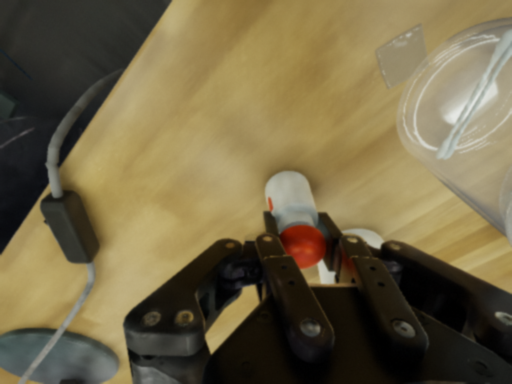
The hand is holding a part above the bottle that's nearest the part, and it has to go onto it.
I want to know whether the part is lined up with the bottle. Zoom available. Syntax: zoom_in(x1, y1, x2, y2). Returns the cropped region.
zoom_in(260, 190, 360, 290)
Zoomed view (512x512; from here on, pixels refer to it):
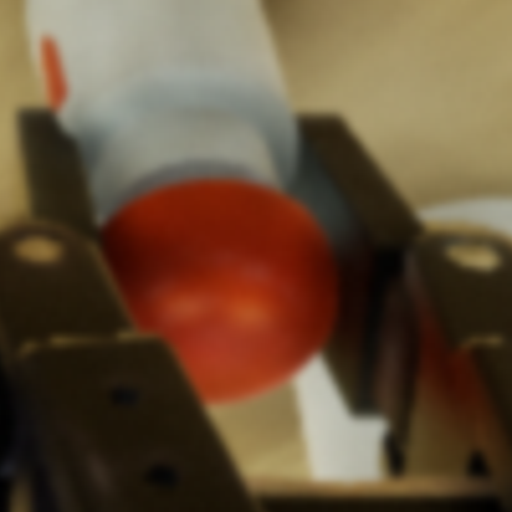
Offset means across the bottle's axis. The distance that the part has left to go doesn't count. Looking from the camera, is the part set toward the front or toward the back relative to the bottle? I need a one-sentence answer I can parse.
It is set toward the back.
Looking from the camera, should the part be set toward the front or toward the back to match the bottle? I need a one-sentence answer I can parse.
It should be set toward the front.
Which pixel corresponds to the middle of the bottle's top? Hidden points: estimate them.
x=194, y=229
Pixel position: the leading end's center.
x=202, y=272
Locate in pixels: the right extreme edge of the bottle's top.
x=287, y=209
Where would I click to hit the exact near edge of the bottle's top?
x=177, y=160
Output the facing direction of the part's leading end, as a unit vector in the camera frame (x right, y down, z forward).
[-0.02, -0.55, 0.84]
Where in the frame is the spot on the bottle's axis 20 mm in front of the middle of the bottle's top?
x=226, y=361
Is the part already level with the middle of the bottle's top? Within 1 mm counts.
No
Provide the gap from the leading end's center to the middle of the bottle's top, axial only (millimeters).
4.0 mm
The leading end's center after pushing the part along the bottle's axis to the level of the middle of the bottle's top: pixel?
x=196, y=248
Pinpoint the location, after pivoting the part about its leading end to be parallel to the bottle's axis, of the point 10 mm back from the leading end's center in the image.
x=218, y=337
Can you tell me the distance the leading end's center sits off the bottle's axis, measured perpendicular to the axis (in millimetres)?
3.2 mm
